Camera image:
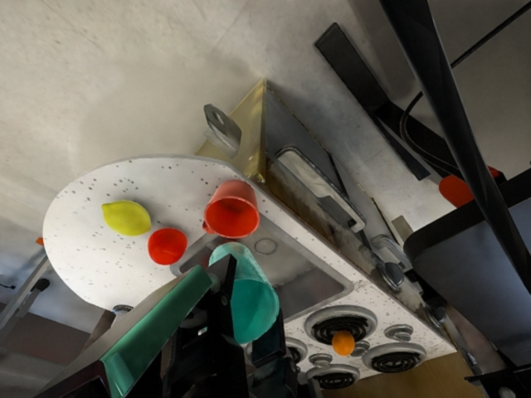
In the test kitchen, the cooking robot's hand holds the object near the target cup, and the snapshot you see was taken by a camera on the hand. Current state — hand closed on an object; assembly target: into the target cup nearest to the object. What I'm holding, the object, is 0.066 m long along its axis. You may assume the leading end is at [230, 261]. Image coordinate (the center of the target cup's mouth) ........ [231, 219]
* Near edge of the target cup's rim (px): [235, 198]
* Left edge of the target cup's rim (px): [205, 215]
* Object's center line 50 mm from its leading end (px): [238, 296]
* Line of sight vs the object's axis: 29 degrees
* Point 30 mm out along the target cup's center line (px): [228, 240]
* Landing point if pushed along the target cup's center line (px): [237, 219]

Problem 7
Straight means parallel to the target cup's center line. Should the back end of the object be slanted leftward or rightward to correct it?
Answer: It should be slanted leftward.

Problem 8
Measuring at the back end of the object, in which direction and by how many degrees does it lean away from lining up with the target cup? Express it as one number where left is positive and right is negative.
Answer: -10°

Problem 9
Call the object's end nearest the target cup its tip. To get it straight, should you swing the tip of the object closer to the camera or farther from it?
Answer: closer

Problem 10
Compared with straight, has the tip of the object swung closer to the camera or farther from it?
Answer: farther
